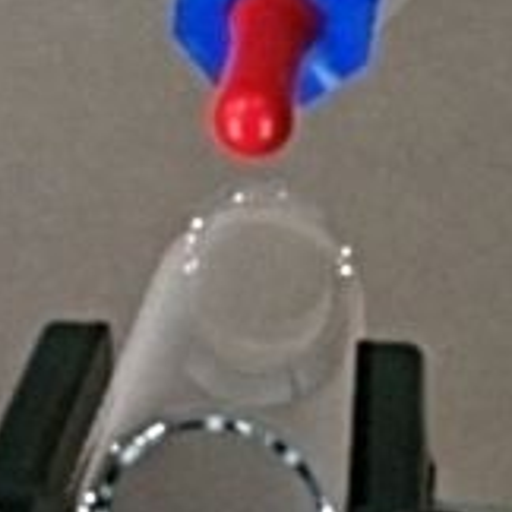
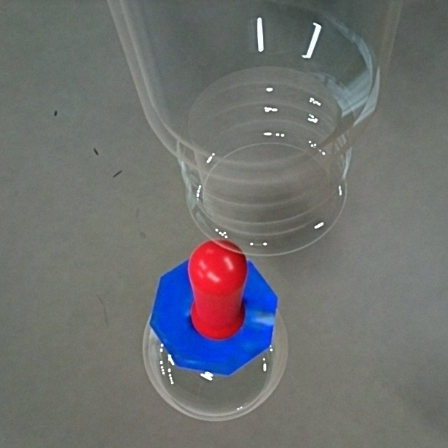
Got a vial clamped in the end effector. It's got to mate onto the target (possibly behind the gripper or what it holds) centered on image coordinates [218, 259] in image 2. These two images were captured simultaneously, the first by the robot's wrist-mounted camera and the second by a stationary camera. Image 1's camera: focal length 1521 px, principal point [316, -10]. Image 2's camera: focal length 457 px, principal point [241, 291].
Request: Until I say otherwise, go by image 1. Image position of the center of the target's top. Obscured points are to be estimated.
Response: [249, 134]
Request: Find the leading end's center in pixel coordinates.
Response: [266, 259]
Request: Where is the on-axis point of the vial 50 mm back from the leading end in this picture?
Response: [232, 426]
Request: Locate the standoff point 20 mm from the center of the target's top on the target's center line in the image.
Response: [233, 202]
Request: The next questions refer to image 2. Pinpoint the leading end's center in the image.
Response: [266, 192]
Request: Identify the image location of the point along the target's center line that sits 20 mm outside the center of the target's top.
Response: [218, 213]
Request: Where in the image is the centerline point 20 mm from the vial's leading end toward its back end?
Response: [259, 71]
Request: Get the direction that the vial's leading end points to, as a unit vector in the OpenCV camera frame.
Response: [0.08, 0.47, 0.88]
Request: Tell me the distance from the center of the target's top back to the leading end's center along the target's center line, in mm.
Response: 27 mm
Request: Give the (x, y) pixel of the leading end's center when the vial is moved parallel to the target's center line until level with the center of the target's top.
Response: [253, 259]
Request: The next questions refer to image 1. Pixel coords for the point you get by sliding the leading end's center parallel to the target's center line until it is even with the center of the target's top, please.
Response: [284, 163]
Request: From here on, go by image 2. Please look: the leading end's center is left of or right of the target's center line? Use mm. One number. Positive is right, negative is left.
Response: 7
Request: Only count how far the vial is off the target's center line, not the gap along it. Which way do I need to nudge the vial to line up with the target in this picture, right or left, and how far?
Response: Left, 7 mm
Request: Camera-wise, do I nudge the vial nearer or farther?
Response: nearer
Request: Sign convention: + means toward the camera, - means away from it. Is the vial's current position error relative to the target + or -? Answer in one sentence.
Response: The error is -.
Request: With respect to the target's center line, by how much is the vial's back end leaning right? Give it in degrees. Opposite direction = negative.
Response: -8
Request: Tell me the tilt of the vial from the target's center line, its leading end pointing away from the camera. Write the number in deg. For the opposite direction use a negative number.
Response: -10
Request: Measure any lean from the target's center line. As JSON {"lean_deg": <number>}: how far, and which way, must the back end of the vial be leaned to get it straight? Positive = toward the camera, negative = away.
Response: {"lean_deg": 10}
